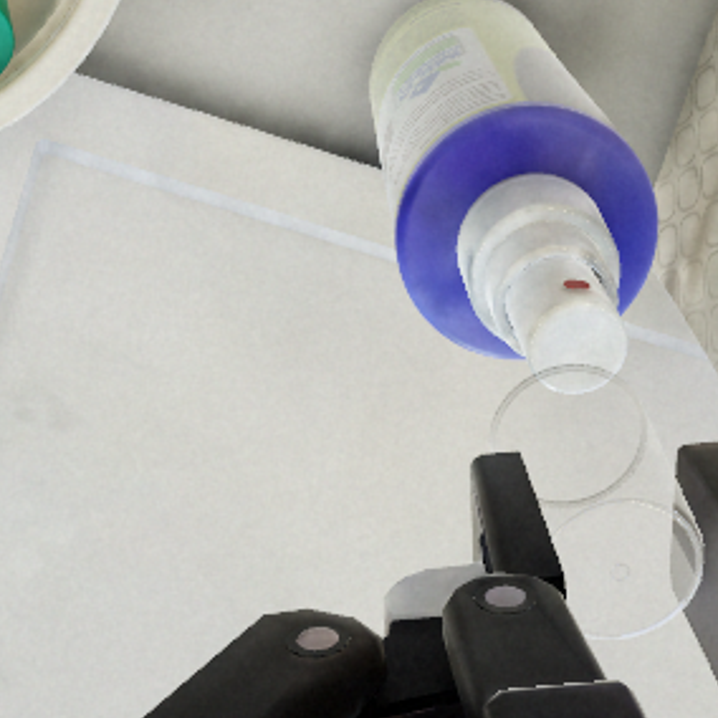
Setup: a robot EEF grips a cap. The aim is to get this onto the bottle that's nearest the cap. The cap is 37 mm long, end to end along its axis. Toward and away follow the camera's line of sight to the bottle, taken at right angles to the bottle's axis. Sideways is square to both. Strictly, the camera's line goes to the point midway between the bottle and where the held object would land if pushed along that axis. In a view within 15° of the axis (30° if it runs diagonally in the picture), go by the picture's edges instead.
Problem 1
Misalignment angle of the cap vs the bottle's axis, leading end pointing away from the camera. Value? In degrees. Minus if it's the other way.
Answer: 0.7
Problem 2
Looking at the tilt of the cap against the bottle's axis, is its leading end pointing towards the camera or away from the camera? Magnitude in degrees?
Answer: 0.7° away
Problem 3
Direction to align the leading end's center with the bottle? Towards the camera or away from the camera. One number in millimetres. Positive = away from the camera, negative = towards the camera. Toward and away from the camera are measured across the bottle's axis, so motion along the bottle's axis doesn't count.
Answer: -3.2
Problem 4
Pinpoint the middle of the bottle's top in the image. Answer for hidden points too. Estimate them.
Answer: (578, 349)
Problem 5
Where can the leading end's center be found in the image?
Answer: (568, 437)
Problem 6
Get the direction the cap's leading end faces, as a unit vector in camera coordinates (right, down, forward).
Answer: [-0.04, -0.47, 0.88]
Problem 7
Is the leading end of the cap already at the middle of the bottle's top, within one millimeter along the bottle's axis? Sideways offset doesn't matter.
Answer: No
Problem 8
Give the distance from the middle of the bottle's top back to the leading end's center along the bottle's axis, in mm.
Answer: 19.2
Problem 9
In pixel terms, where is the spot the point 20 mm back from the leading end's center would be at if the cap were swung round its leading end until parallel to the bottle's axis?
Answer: (593, 505)
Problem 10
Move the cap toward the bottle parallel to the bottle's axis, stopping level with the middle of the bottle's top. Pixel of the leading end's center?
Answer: (547, 382)
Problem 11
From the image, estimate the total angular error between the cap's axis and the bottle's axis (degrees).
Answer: 0.8
